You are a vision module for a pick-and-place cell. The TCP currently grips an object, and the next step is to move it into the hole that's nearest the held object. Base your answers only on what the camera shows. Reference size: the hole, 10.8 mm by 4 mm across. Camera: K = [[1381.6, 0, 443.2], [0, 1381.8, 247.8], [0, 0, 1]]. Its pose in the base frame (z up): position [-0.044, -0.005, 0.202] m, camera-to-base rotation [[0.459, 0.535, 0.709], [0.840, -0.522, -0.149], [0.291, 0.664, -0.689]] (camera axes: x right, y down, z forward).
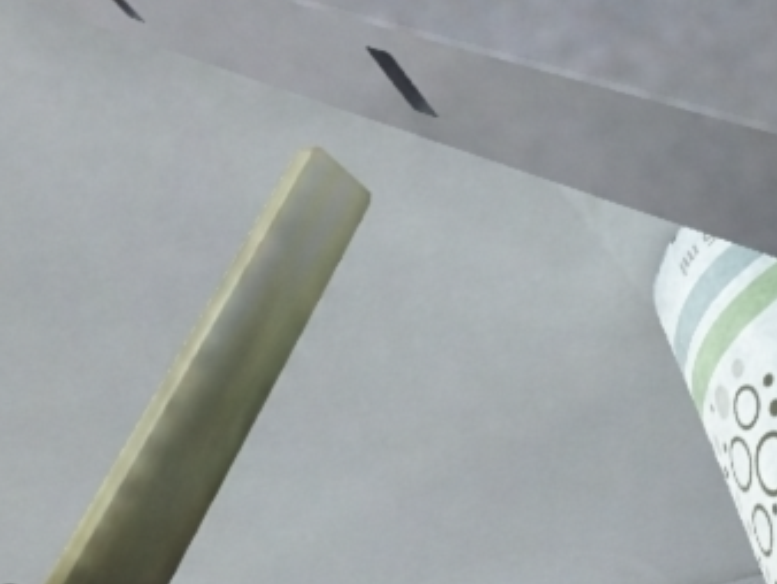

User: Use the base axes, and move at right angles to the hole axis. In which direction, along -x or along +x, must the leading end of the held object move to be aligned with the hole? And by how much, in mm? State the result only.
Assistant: -x, 4 mm
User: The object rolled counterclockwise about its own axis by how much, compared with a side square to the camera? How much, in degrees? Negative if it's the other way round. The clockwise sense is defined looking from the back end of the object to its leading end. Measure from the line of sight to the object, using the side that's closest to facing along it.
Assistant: -33
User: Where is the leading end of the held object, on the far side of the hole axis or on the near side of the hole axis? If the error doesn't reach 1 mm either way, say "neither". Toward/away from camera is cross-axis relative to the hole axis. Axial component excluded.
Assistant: far side
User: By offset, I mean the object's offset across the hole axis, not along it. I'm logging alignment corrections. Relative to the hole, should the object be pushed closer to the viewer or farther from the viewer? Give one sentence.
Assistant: It should be pushed closer to the viewer.
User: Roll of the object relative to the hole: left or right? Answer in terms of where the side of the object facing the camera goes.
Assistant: left
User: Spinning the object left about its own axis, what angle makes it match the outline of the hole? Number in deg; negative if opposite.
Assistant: -11
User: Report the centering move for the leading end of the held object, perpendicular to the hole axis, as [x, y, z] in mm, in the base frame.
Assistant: [-4.4, 2.6, 4.2]
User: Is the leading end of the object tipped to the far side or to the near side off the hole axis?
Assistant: far side
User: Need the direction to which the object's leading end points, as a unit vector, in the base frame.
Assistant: [0.00, 0.74, -0.67]
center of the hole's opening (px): (402, 82)
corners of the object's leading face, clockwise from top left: (298, 143), (316, 142), (375, 197), (357, 197)
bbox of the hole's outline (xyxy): [362, 44, 440, 118]
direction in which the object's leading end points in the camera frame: [0.43, -0.83, 0.36]
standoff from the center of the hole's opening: 10 mm
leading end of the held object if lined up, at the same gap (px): (346, 157)
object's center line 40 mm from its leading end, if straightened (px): (101, 490)
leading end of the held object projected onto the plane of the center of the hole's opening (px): (390, 98)
